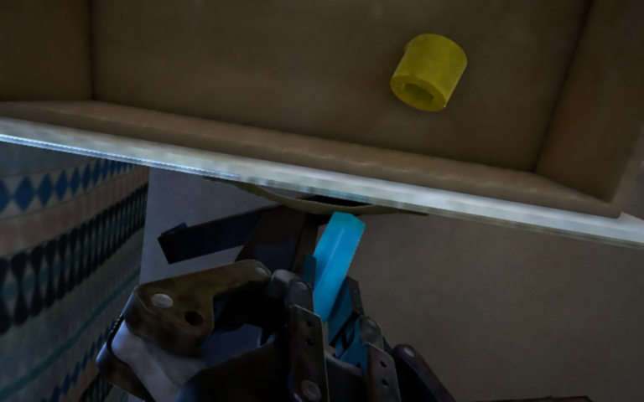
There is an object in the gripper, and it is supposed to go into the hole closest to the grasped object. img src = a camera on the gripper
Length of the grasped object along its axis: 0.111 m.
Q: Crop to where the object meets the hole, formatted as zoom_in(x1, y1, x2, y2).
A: zoom_in(220, 40, 560, 380)
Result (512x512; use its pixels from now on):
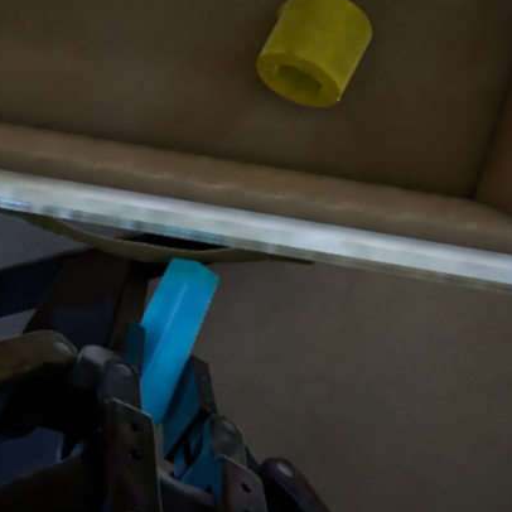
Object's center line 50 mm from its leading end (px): (145, 387)
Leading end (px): (194, 271)
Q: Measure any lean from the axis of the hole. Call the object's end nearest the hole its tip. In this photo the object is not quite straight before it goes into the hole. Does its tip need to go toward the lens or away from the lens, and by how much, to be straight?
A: Toward the lens, 21.2°
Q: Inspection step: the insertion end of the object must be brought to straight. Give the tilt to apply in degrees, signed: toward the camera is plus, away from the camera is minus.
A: 21.2°
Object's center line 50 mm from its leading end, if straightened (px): (134, 384)
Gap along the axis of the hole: 91 mm
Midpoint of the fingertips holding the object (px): (154, 361)
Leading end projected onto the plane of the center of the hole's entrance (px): (297, 78)
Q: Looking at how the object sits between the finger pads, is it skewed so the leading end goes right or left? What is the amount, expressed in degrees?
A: Left, 1.0°
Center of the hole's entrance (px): (296, 81)
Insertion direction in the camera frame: [0.48, -0.87, 0.10]
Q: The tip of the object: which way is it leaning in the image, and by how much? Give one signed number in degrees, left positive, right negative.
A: 4.3°
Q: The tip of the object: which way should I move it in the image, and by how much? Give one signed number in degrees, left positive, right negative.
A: -4.3°
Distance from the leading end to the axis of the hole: 3 mm
